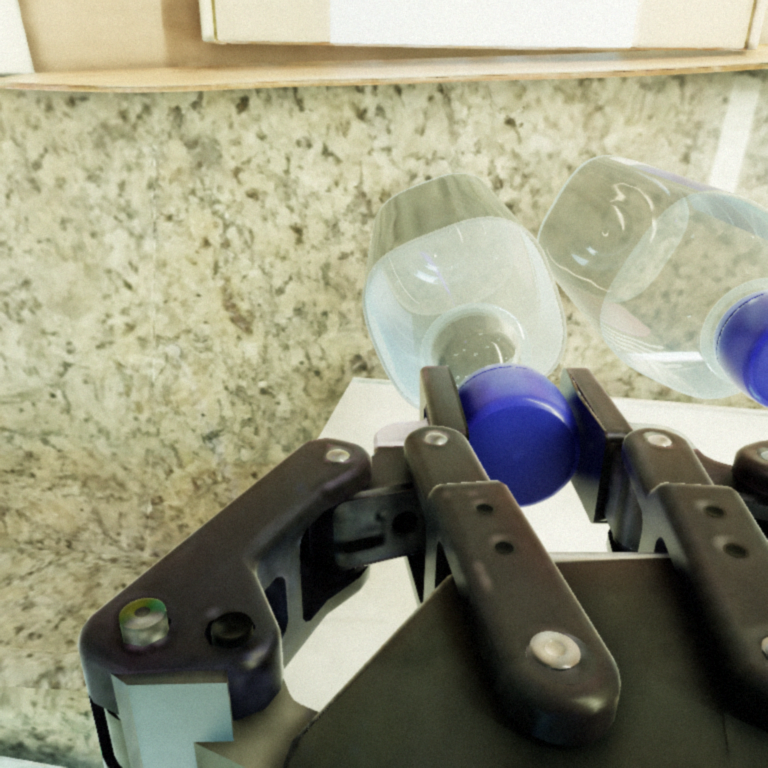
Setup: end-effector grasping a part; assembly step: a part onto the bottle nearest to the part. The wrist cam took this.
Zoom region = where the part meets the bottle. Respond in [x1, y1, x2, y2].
[380, 280, 610, 510]
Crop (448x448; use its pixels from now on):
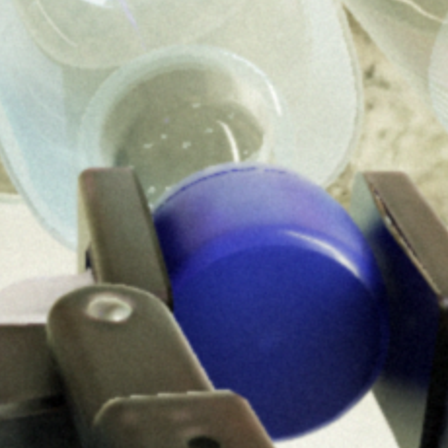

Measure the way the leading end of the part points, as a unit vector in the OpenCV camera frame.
[0.01, -0.41, 0.91]

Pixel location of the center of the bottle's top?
[200, 197]

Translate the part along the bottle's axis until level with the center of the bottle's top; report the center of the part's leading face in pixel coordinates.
[221, 207]

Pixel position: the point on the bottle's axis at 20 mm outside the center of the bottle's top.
[219, 262]

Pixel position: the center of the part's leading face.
[239, 260]

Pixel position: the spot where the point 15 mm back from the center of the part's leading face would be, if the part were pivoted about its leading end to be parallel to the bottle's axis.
[257, 316]

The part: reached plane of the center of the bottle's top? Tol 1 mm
No

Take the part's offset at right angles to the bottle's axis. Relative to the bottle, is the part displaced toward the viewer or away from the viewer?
Away from the viewer

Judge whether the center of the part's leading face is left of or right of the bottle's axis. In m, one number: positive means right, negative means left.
+0.0024

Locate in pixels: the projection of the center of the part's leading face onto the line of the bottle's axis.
[216, 250]
